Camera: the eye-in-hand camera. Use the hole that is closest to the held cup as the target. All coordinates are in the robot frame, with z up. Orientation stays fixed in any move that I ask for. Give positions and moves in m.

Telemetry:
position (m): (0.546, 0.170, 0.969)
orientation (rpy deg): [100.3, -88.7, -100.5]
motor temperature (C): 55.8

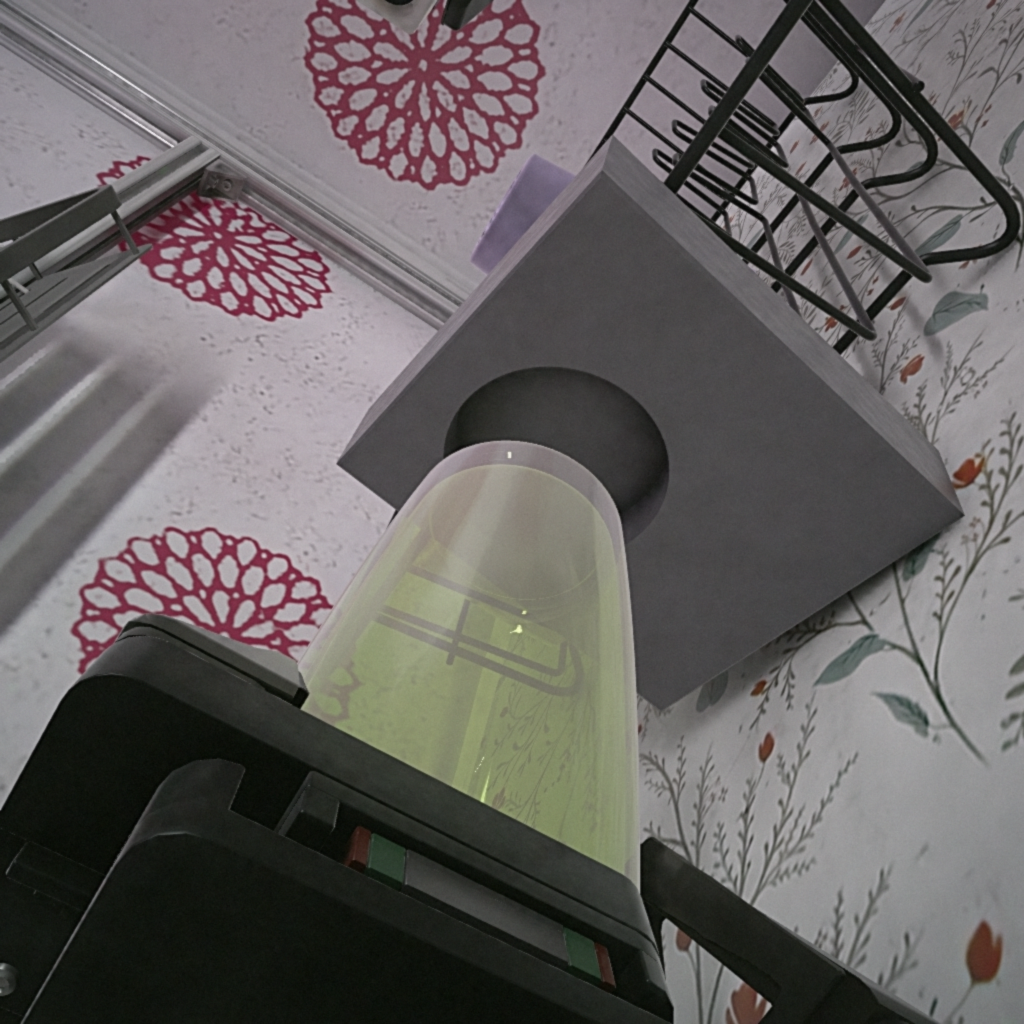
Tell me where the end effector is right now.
(0.546, 0.170, 0.969)

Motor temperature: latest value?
55.8 C
